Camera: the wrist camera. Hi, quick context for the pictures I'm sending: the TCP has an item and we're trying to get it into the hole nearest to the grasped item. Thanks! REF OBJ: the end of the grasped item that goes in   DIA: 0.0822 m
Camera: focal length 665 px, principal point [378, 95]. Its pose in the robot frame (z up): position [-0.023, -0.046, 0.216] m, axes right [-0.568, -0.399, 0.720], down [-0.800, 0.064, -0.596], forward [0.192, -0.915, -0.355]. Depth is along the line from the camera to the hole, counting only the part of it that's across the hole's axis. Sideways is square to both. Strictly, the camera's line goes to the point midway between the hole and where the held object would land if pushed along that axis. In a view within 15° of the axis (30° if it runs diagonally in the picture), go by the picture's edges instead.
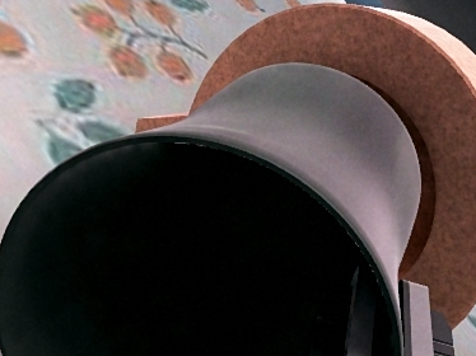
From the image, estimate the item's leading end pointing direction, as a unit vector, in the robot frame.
[0.29, -0.95, -0.10]
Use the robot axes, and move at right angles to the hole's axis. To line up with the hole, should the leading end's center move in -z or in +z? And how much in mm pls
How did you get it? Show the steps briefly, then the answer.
Move down in the image ≈ 5.8 mm, along [-0.96, 0.00, -0.27]
Move away from the camera ≈ 0.9 mm, along [0.27, 0.00, -0.96]
z: 5.8 × -0.27 + 0.9 × -0.96 = -2.4 mm
Answer: 2.4 mm -z
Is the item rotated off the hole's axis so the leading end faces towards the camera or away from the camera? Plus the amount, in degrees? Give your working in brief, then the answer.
Leading end at [303, 177]
50 mm back along its center line: [258, 241]
If it were straight, that would be at [213, 209]
The difference has a component of 25.4 px towards the camera
At about 2.92 px/mm, that's 25.4 / 2.92 = 8.7 mm
Its rear end leans asin(8.7 / 50) = 10° that way, so its leading end points away from the camera
Answer: 10° away
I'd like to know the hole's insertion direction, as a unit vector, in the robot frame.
[0.00, -1.00, 0.00]
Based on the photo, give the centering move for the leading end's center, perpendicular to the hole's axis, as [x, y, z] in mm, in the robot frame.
[-5.3, 0.0, -2.5]
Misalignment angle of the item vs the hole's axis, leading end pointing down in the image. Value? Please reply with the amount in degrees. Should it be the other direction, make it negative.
-15
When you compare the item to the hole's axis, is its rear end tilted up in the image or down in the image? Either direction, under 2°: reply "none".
down
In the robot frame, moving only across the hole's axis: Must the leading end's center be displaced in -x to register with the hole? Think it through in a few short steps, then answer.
Move down in the image ≈ 5.8 mm, along [-0.96, 0.00, -0.27]
Move away from the camera ≈ 0.9 mm, along [0.27, 0.00, -0.96]
x: 5.8 × -0.96 + 0.9 × 0.27 = -5.3 mm
Answer: yes
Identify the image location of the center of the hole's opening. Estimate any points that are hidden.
[325, 186]
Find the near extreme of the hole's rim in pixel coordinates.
[427, 148]
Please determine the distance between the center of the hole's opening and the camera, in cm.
24.7 cm
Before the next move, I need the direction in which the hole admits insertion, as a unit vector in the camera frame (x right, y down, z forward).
[0.40, -0.06, 0.91]
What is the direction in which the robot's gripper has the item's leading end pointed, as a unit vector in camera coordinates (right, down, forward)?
[0.14, -0.24, 0.96]
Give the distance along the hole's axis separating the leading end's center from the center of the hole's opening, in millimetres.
13.9
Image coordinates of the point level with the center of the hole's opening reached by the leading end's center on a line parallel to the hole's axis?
[322, 170]
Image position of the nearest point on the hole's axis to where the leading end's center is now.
[307, 193]
